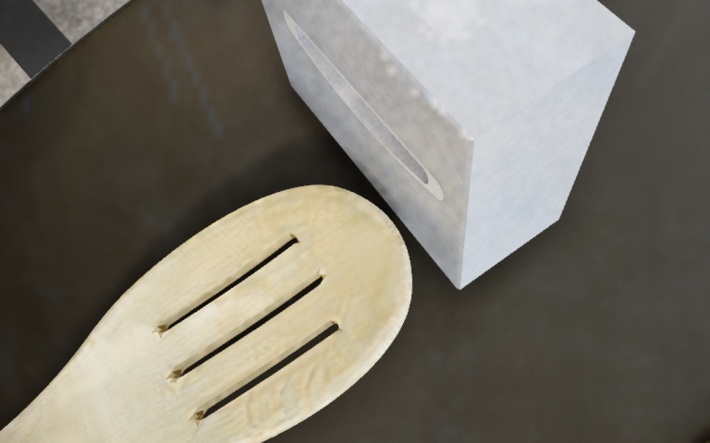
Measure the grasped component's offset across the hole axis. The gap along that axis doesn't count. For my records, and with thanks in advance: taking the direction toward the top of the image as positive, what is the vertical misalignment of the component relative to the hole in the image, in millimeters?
-31 mm
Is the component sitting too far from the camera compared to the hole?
Yes
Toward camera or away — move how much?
5 mm toward the camera.
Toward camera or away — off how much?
5 mm away from the camera.
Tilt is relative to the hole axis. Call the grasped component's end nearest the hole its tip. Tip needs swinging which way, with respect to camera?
Away from the camera.
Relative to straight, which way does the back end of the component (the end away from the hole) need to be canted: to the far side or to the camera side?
Camera side
